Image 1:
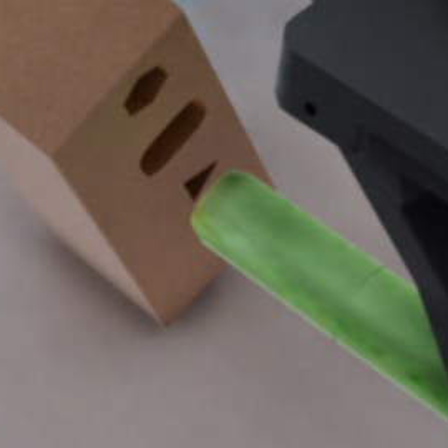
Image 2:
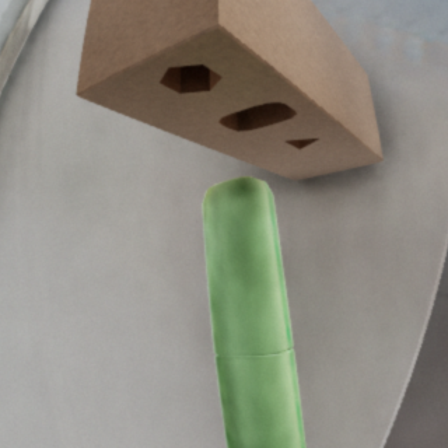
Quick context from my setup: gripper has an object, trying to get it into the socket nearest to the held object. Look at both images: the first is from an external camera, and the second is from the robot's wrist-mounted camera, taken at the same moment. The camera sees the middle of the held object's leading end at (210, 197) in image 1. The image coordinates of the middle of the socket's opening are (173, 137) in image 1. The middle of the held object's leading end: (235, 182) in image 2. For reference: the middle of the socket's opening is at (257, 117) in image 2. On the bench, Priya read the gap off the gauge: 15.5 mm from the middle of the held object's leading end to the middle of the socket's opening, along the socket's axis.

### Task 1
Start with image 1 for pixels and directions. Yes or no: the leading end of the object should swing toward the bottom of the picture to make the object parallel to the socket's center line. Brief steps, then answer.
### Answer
Leading end at (210, 197)
50 mm back along its center line: (413, 341)
If it were straight, that would be at (405, 354)
The difference has a component of 14.6 px toward the top of the picture
At about 5.4 px/mm, that's 14.6 / 5.4 = 2.7 mm
Its tail end leans asin(2.7 / 50) = 3° that way, so its leading end points toward the bottom of the picture
Answer: No
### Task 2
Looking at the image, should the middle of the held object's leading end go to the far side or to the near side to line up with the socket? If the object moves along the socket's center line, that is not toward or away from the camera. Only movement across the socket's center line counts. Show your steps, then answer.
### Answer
Image 1: leading end at (210, 197), socket at (173, 137)
Image 2: leading end at (235, 182), socket at (257, 117)
Let g be the gap along the axis, d the offset away from image 1's camera, and s the offset downward in image 1
s ≈ 4.5 mm
In image 1 it looks 12.7 mm out along the axis: 0.92 g + 0.39 d = 12.7
In image 2 it looks -6.0 mm across the axis (right is positive): 0.61 d - 0.79 s = -6.0
Solving: g = 15.5 mm, d = -4.0 mm
Answer: Far side
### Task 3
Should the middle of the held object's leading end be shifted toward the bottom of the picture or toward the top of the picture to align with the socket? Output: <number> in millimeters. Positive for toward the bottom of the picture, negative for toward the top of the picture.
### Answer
-4.5
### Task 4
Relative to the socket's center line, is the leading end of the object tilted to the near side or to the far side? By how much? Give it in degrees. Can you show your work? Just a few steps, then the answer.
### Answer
If it were straight, the object would be seen about 68° from end-on
It's seen about 67° from end-on
Its tail end leans 68 - 67 = 1° to the near side, so its leading end points to the far side
Answer: Far side, 1°
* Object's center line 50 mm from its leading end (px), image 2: (260, 406)
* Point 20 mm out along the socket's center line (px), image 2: (264, 200)
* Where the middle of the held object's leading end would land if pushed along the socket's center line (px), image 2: (232, 119)
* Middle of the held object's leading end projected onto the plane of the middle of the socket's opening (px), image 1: (152, 150)
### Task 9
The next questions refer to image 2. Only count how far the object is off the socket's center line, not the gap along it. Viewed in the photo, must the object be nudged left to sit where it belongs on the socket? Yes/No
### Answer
No
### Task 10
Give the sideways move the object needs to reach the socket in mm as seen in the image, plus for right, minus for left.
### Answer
+6.1 mm
